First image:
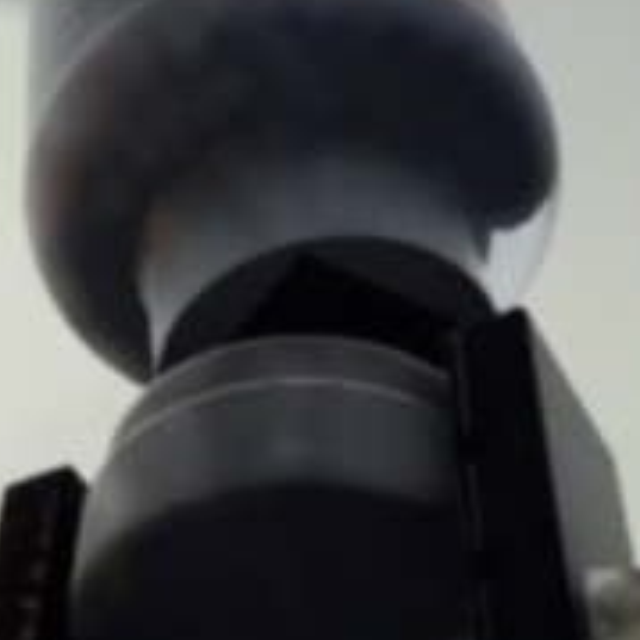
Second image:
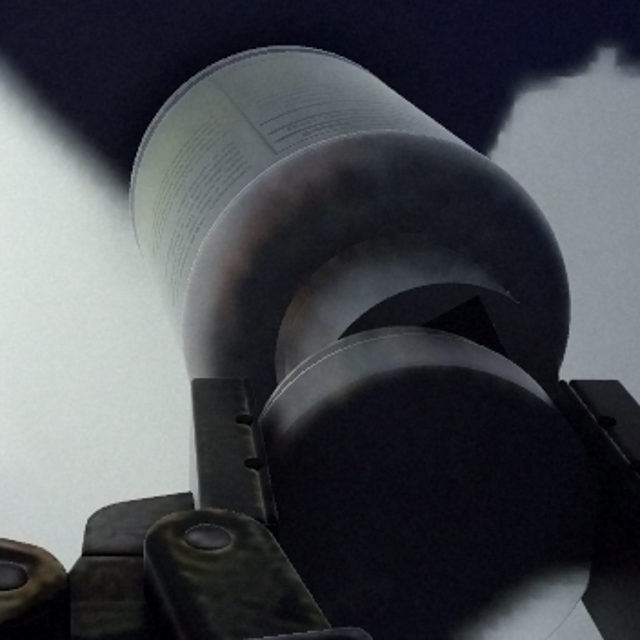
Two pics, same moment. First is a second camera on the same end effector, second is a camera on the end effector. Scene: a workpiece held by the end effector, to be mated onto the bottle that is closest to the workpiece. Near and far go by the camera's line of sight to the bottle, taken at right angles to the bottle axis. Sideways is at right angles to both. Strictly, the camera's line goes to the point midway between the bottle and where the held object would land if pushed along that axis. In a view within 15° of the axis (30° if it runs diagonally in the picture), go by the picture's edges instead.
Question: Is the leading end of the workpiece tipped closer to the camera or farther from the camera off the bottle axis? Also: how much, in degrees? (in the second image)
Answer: Farther, 7°

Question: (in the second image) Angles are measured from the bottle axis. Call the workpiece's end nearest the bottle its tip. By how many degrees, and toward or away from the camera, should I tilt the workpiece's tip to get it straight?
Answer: 7 degrees, toward the camera.

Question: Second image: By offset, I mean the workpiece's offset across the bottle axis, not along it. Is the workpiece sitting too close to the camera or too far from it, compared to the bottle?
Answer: Too far

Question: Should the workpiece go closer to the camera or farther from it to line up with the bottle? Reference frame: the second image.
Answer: Closer

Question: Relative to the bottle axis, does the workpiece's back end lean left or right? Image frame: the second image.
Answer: Left

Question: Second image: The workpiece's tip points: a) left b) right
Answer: b
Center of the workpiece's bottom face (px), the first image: (305, 483)
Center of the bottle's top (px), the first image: (331, 372)
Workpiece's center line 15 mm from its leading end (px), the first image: (306, 626)
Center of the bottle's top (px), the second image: (436, 402)
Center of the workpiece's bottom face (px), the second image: (397, 466)
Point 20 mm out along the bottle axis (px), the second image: (495, 480)
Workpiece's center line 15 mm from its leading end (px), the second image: (422, 526)
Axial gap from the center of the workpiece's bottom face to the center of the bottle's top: 5.5 mm
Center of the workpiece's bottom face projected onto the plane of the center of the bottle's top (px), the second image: (384, 445)
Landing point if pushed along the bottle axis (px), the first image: (297, 437)
